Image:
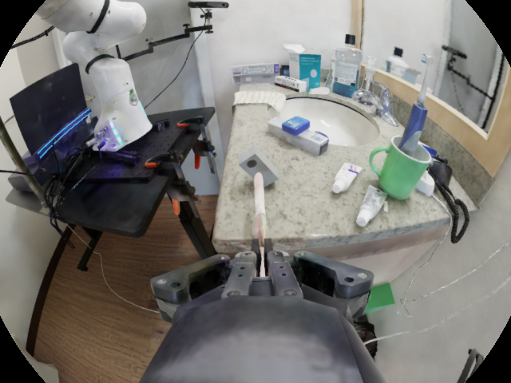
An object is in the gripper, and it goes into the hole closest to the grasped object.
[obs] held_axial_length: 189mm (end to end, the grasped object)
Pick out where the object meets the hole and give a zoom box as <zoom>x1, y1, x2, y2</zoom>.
<zoom>210, 140, 310, 240</zoom>
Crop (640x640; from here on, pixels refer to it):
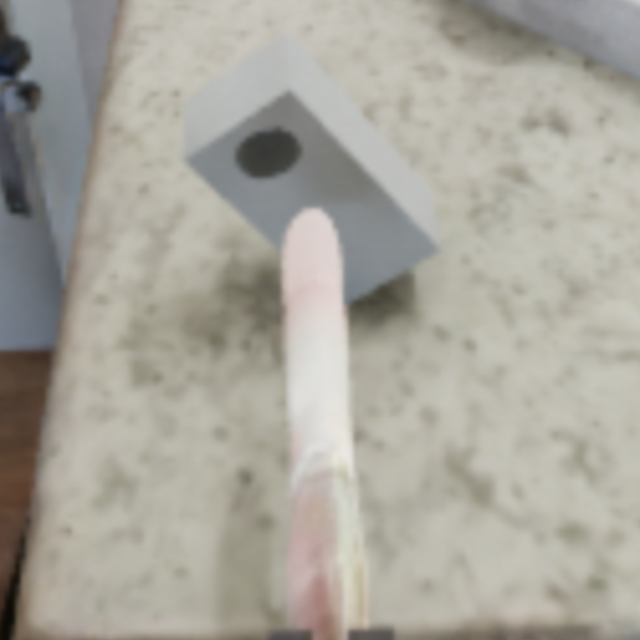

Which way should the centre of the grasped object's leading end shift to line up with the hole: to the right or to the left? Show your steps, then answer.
Leading end at (309, 219), hole at (268, 153)
Gap along the axis ≈ 18.2 mm
Pushed straight in, it lands at (306, 168)
Its miss has a component of 37.3 px to the right
Scale that way ≈ 4.5 px/mm
Offset = 37.3 / 4.5 = 8.3 mm
So: Left

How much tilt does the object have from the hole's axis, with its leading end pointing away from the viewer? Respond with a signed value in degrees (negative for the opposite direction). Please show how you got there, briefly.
If it were straight, the object would be seen about 39° from end-on
It's seen about 37° from end-on
Its rear end leans 39 - 37 = 2° toward the viewer, so its leading end points away from the viewer
So: +2
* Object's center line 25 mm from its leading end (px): (313, 294)
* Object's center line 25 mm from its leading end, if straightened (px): (314, 298)
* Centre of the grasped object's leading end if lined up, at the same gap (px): (269, 204)
